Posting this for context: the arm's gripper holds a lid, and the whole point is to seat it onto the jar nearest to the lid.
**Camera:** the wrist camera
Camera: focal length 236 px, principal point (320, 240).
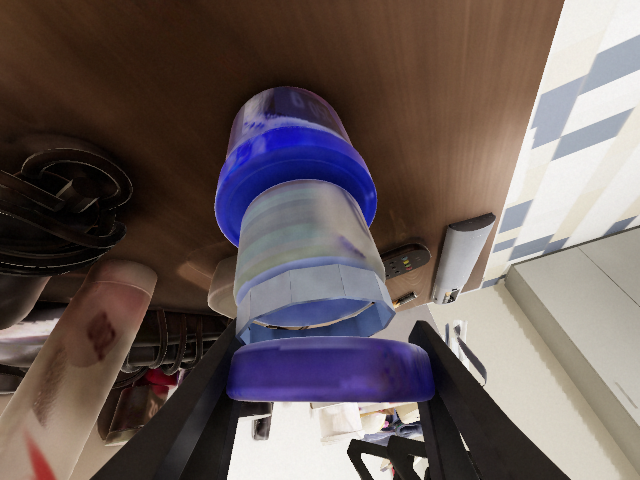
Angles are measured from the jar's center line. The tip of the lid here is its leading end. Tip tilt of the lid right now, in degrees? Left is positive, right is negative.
-9.8°

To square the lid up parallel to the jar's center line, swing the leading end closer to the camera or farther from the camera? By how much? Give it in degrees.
farther, 6.6°

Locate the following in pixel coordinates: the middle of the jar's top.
(318, 332)

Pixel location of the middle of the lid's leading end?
(330, 350)

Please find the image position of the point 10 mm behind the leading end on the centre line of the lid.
(330, 385)

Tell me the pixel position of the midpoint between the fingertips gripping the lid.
(329, 325)

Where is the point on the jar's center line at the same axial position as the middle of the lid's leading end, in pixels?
(320, 351)

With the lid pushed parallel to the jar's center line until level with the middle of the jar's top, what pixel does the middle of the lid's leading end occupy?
(327, 330)

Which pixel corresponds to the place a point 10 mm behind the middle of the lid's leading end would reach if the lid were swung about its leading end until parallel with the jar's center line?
(336, 385)
